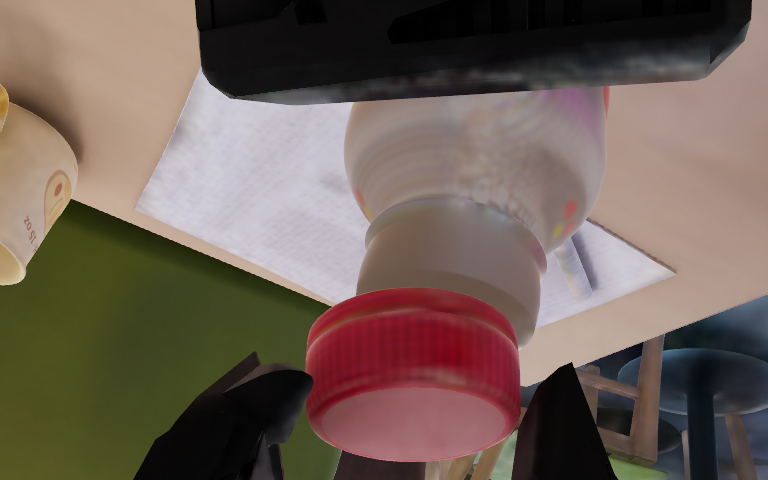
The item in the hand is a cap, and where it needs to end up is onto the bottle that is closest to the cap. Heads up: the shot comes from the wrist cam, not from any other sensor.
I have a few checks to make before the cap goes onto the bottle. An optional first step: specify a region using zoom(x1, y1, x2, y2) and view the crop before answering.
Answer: zoom(190, 80, 590, 480)
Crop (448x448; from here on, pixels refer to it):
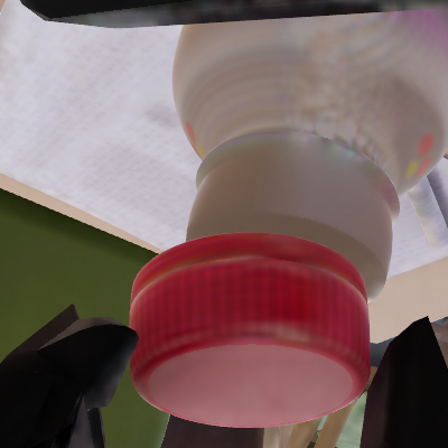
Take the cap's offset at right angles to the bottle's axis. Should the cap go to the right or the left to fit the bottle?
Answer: It should go to the right.
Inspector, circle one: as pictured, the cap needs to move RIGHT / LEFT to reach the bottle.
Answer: Right
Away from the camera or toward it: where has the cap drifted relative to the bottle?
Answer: Toward it
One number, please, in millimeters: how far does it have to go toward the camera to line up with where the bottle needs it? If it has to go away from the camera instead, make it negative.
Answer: -1.2 mm
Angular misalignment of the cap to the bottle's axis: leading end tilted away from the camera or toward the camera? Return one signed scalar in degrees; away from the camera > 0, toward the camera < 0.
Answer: 4
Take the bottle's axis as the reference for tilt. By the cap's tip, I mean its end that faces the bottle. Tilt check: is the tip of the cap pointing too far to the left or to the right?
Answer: left
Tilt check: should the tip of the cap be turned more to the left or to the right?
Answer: right
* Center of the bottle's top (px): (283, 268)
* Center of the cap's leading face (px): (248, 295)
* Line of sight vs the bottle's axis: 62 degrees
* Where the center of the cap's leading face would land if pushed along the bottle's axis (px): (255, 259)
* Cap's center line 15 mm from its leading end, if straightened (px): (232, 375)
